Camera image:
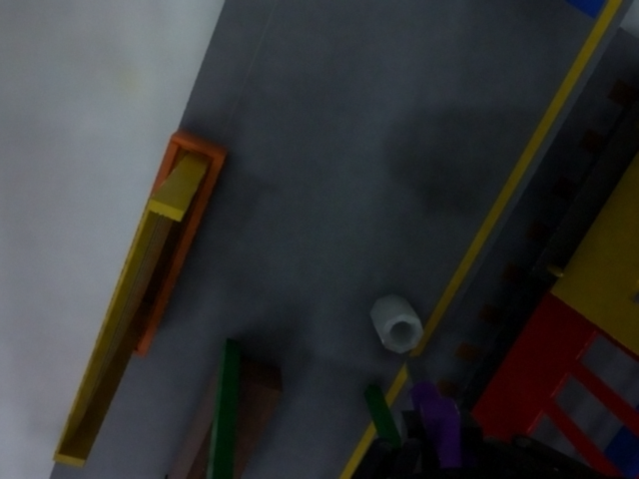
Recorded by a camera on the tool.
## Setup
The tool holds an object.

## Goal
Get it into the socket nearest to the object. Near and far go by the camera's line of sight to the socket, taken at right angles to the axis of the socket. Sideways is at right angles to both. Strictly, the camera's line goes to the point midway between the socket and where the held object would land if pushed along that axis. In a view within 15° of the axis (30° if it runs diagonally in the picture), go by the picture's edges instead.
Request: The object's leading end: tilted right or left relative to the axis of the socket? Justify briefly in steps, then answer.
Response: Leading end at [412, 360]
50 mm back along its center line: [438, 437]
If it were straight, that would be at [454, 435]
The difference has a component of 14.7 px left
At about 2.66 px/mm, that's 14.7 / 2.66 = 5.5 mm
Its back end leans asin(5.5 / 50) = 6° that way, so its leading end points right
=> right
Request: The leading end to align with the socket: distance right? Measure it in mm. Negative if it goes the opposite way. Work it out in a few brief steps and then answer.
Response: Leading end at [412, 360], socket at [402, 334]
Gap along the axis ≈ 24.0 mm
Pushed straight in, it lands at [398, 335]
Its miss has a component of 4.1 px left
Scale that way ≈ 1.91 px/mm
Offset = 4.1 / 1.91 = 2.1 mm
=> 2.1
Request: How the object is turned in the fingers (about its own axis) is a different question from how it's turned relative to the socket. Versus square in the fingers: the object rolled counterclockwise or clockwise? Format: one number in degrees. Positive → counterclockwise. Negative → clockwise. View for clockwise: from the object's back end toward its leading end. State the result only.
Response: 6
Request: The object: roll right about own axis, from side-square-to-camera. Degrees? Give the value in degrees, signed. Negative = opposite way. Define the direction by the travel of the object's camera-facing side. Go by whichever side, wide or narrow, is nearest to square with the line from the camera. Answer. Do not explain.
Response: 12
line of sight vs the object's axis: 36°
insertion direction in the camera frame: [-0.13, -0.32, 0.94]
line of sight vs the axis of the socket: 35°
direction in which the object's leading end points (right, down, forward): [-0.01, -0.33, 0.94]
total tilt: 7°
